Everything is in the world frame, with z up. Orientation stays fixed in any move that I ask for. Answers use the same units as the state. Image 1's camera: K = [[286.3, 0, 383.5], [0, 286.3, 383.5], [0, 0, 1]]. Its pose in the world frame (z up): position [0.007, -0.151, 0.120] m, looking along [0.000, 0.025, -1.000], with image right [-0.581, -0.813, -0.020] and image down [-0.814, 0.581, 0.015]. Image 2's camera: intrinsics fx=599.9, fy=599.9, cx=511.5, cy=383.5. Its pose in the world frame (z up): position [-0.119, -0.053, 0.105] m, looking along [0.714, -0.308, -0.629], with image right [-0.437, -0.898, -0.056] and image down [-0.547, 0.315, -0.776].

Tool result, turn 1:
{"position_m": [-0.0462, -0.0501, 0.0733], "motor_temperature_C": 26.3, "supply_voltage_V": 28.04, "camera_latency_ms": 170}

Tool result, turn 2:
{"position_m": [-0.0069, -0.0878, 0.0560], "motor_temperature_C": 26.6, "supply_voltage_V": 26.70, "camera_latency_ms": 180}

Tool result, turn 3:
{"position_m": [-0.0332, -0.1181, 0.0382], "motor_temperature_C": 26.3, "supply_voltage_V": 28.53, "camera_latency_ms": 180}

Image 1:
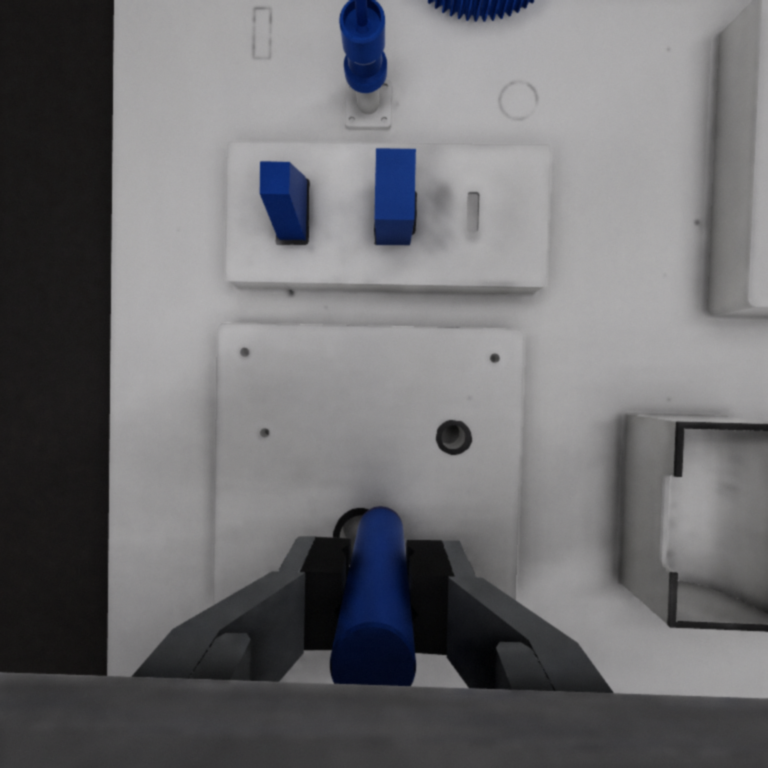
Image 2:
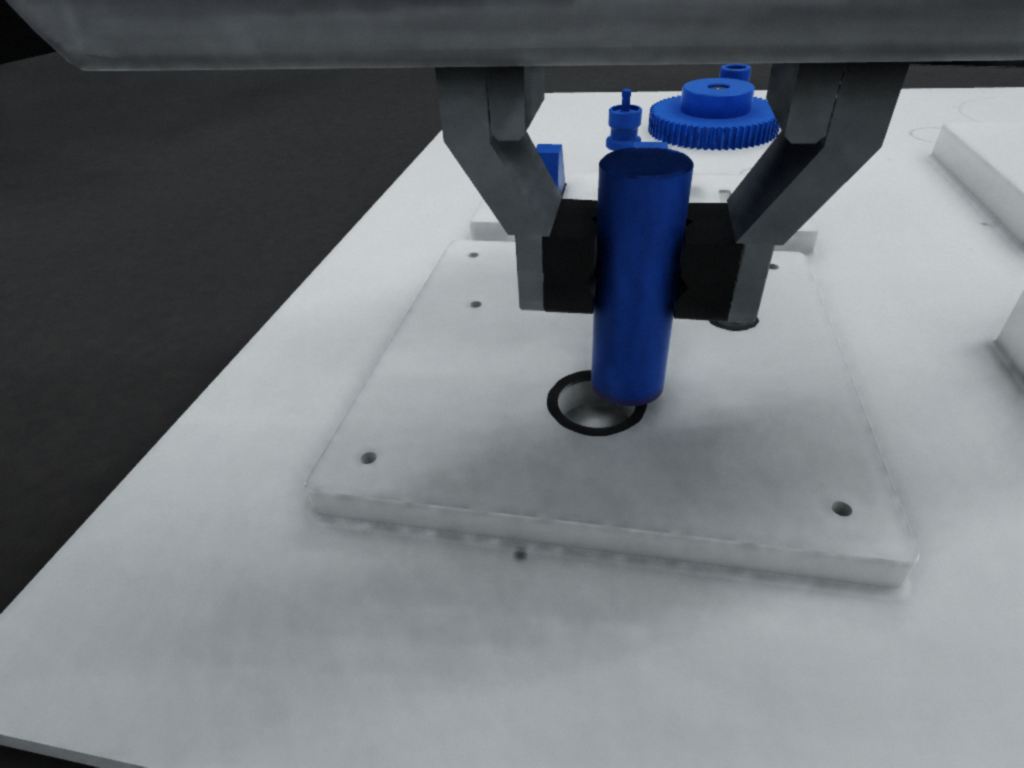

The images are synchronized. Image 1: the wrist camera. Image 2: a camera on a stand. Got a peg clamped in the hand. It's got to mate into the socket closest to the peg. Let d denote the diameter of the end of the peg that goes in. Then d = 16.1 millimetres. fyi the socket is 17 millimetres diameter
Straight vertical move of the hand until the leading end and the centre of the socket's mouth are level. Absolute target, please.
[-0.0332, -0.1181, 0.0367]
